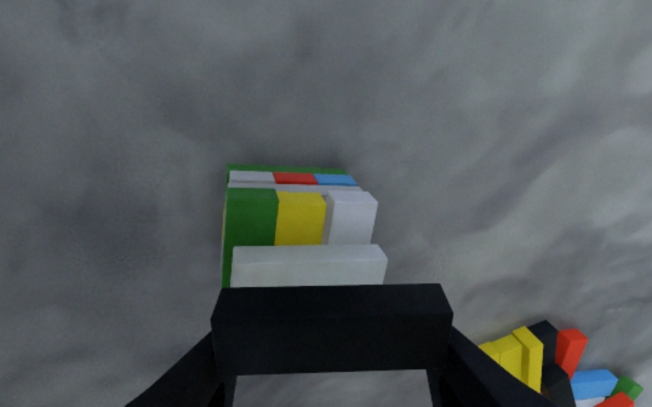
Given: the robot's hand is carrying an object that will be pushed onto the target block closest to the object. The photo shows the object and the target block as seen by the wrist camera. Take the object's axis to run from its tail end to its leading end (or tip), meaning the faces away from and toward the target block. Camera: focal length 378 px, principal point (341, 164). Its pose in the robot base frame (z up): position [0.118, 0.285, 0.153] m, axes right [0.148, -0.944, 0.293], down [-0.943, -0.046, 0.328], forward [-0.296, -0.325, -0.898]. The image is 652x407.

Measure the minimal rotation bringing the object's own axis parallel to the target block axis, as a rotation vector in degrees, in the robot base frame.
[14, 3, 0]
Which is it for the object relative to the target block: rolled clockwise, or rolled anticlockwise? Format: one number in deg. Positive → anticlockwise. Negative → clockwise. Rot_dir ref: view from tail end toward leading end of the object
8
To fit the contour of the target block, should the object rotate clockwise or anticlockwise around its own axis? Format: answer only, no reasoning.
Clockwise
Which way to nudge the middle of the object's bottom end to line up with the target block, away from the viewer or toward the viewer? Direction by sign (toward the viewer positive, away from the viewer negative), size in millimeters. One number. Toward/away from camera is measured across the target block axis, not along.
2
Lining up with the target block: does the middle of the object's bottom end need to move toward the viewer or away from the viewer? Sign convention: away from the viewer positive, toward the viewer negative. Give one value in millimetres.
-2
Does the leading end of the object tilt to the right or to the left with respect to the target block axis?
Right
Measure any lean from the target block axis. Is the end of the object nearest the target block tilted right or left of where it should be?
right
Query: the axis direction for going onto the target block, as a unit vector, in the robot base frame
[0.00, 0.00, -1.00]
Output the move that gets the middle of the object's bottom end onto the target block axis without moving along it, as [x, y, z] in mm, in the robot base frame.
[2.3, -0.1, 0.0]
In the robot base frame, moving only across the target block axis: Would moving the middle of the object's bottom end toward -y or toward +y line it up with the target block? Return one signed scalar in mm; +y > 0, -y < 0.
0
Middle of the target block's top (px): (301, 224)
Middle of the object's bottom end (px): (332, 311)
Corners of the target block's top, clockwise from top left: (278, 202), (328, 203), (322, 245), (273, 246)
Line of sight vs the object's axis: 42°
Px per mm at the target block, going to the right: 3.0
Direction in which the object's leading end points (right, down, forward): [-0.05, -0.36, 0.93]
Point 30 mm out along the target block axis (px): (323, 278)
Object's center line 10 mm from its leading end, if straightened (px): (344, 343)
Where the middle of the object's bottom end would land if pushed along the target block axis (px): (300, 230)
